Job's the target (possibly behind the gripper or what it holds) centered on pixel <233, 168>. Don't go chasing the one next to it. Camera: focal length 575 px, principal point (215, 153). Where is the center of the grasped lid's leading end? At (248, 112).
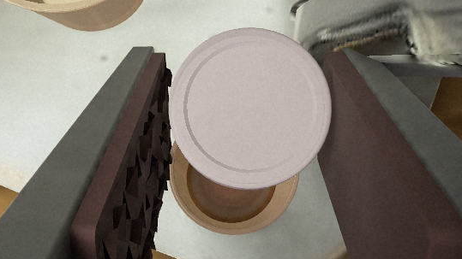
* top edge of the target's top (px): (233, 103)

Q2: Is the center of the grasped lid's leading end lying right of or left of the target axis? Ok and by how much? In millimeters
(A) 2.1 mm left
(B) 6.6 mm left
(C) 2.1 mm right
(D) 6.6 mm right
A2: C

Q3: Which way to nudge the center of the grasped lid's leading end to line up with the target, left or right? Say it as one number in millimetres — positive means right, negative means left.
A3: -2.1
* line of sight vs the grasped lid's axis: 9°

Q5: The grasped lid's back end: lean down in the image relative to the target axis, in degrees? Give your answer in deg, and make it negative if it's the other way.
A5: 0

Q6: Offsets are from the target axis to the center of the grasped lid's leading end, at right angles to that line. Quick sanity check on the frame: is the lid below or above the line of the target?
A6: Above

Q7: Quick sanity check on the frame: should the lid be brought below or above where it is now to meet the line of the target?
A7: Below
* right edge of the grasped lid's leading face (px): (326, 112)
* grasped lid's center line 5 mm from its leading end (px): (250, 107)
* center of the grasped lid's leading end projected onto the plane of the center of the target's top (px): (246, 118)
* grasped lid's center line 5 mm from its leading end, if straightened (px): (250, 107)
